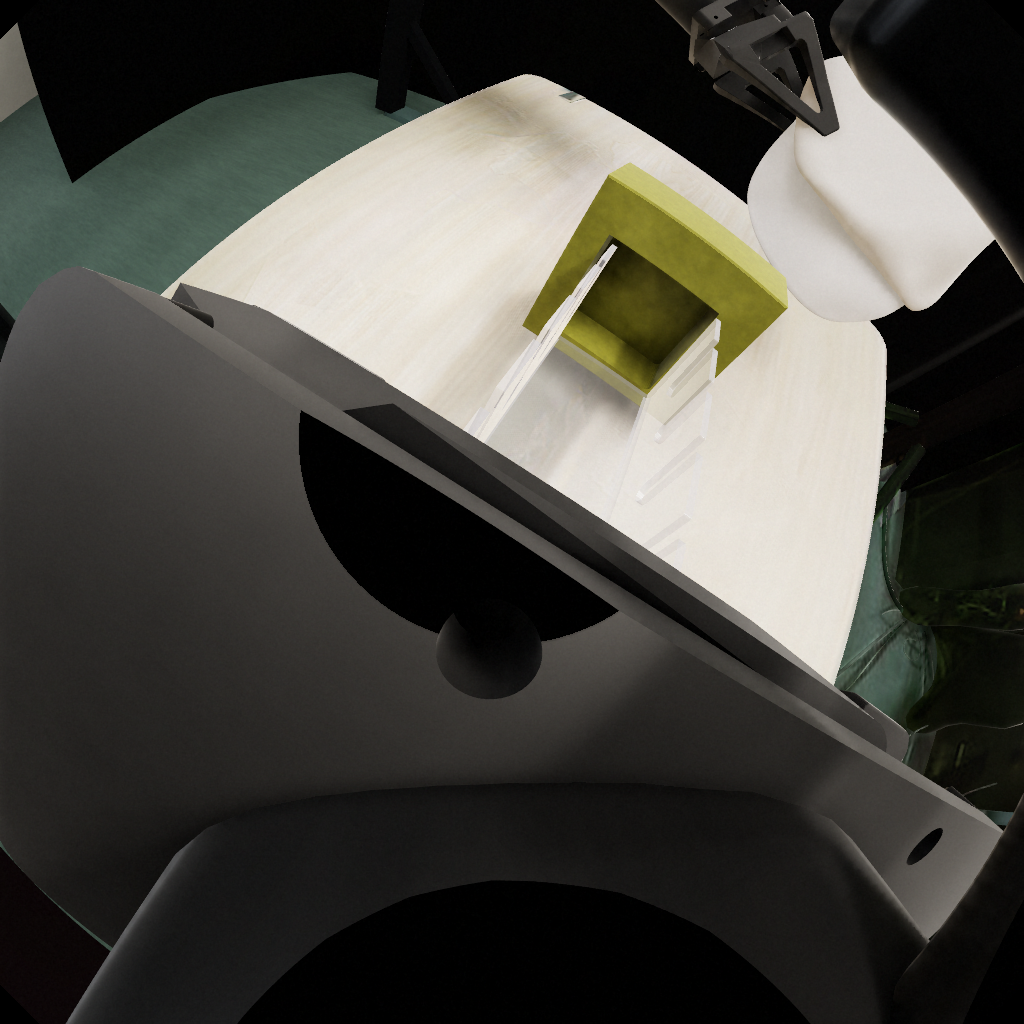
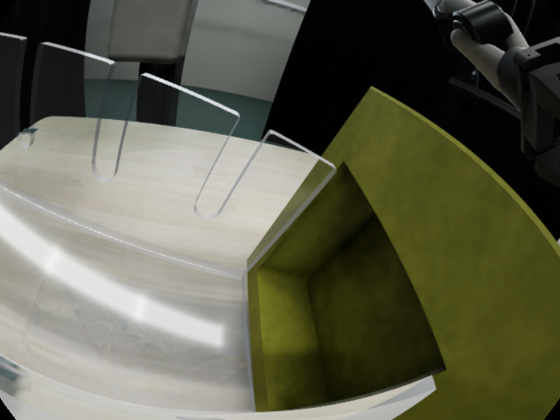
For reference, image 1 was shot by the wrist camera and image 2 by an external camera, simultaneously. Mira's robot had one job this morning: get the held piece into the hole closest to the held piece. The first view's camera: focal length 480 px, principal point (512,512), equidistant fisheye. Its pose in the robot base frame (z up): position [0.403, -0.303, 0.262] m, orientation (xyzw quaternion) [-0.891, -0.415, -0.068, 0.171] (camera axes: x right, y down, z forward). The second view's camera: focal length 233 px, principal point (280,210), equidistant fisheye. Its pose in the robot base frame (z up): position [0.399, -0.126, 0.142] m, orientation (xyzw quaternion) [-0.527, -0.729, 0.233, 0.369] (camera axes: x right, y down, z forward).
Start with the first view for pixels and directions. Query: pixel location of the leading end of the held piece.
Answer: (633,327)

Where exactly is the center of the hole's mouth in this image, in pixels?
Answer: (631,318)

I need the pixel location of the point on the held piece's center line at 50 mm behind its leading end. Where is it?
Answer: (612,371)

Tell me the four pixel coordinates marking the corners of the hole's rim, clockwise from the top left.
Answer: (609,234), (719,313), (647,391), (552,325)

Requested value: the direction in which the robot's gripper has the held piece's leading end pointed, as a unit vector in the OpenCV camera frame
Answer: [0.39, -0.71, 0.59]

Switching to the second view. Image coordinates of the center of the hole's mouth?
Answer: (307,301)

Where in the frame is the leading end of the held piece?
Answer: (293,310)

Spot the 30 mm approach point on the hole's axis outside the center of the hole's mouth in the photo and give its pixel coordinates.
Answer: (218,286)

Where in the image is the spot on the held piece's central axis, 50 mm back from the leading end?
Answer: (122,271)

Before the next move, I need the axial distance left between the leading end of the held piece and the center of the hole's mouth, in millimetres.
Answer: 5.7 mm

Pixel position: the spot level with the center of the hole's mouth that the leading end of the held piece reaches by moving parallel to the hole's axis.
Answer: (308,311)

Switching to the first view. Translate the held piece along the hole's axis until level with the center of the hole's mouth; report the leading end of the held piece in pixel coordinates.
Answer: (635,322)

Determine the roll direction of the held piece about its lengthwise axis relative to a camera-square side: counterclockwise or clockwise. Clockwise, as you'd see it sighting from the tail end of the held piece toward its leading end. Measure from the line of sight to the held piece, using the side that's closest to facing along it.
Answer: clockwise

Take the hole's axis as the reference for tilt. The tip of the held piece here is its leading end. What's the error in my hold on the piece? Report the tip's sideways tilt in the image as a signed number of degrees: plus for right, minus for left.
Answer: -1.8°

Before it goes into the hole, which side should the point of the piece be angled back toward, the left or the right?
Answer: It should be angled back toward the right.

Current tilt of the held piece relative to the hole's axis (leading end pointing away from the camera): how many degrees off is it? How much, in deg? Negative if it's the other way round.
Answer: 3.6

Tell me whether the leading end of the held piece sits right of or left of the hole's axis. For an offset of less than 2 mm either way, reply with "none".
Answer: right
